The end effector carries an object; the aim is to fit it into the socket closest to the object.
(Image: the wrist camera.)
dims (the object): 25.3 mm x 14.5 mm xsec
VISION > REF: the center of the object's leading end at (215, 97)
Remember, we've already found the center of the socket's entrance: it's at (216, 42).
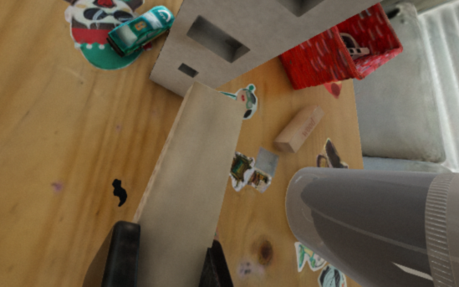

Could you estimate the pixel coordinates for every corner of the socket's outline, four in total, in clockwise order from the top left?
(198, 14), (251, 49), (230, 63), (185, 34)

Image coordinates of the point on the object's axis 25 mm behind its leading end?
(197, 151)

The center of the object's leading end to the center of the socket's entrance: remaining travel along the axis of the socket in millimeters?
28 mm

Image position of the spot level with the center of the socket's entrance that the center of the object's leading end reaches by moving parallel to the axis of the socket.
(234, 51)

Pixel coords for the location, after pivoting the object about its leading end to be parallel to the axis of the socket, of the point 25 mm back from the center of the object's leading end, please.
(194, 150)

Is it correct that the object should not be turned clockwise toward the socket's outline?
No

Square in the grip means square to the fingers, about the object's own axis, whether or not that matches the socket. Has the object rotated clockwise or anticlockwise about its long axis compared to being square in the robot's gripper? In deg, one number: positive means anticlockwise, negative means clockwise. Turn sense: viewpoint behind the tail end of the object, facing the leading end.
+11

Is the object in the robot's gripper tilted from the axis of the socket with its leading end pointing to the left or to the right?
left

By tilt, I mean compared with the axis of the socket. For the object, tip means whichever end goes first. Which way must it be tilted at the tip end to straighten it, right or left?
right

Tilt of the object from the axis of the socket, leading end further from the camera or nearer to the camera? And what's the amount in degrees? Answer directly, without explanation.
4° further

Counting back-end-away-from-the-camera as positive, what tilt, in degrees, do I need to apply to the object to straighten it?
4 degrees

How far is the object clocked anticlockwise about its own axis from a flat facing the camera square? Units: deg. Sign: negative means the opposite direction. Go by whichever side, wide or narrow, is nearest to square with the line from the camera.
-16

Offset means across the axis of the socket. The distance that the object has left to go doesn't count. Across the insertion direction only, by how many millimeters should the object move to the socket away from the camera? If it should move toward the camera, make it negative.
-2 mm

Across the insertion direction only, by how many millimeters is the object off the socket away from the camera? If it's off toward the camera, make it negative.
+2 mm
